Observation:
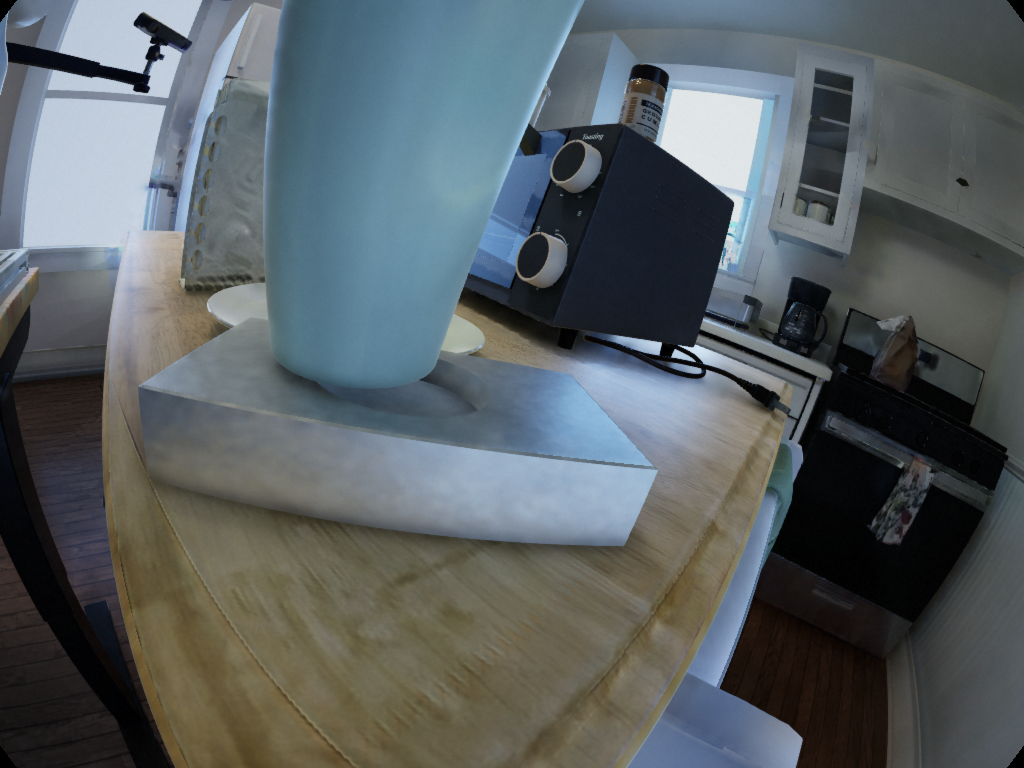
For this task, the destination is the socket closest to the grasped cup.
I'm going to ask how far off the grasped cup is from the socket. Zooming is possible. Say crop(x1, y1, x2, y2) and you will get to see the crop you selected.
crop(110, 0, 710, 600)
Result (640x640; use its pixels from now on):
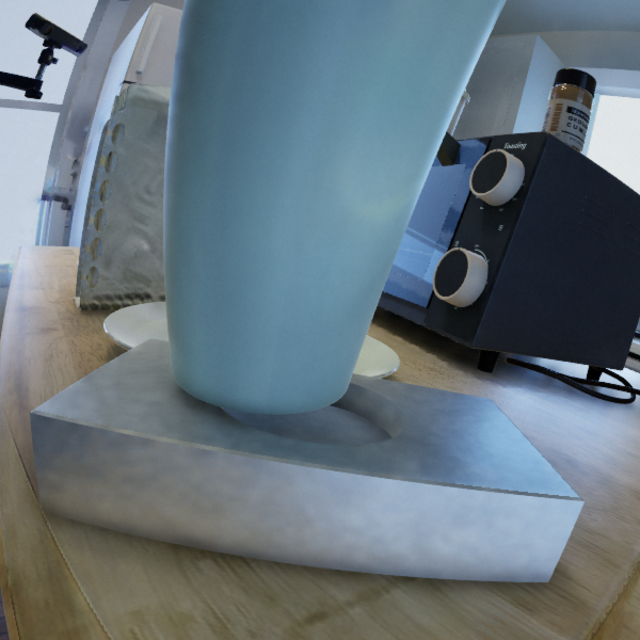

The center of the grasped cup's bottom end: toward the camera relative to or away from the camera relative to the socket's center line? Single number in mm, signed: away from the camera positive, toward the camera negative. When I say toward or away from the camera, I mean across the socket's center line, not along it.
6.0

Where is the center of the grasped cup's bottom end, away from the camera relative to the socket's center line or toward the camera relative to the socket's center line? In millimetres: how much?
away, 6.0 mm

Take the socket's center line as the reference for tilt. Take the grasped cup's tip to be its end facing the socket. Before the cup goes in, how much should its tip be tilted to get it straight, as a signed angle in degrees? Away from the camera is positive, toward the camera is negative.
-6.1°

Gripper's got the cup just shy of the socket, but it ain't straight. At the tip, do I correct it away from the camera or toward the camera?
Toward

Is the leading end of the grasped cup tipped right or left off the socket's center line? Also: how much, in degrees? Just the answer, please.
right, 1.3°

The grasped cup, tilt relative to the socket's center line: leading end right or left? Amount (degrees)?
right, 1.3°
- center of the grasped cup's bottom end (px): [260, 372]
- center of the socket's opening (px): [311, 401]
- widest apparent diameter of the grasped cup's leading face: 177 px
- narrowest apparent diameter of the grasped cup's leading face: 73 px
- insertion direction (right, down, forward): [-0.24, 0.92, 0.30]
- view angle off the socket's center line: 70.5°
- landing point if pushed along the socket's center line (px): [258, 386]
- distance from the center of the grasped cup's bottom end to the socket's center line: 17.5 mm
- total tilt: 6.2°
